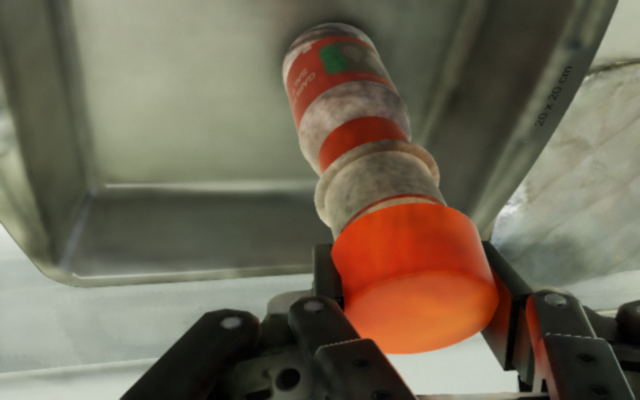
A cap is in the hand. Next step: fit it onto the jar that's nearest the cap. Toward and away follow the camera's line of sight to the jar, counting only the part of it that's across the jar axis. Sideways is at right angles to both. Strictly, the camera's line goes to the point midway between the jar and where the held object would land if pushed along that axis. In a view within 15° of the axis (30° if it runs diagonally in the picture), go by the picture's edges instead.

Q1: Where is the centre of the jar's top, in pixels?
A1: [395, 238]
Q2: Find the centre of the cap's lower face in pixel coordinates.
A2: [404, 250]
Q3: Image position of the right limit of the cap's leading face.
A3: [478, 232]
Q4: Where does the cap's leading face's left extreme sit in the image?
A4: [334, 268]
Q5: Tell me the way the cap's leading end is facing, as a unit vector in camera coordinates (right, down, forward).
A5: [-0.06, -0.74, 0.67]
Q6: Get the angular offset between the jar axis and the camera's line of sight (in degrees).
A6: 51 deg
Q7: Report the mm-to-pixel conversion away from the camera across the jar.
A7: 2.0
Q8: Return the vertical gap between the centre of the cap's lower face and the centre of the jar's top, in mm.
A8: 13.0 mm
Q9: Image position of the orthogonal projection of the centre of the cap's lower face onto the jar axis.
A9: [407, 268]
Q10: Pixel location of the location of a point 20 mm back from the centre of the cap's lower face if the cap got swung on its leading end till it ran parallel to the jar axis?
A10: [426, 306]
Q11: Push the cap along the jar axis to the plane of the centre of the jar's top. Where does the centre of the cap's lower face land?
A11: [391, 220]
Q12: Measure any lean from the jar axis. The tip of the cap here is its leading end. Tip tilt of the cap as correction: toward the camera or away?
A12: As correction, the tip should be tilted 2° away from the camera.
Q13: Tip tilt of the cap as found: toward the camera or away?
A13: As found, the tip is tilted 2° toward the camera.
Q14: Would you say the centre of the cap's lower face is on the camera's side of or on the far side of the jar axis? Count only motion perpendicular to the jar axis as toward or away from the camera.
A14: camera's side
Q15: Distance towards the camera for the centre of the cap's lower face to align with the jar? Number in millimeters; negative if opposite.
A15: -8.9
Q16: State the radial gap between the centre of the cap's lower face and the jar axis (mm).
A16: 8.9 mm
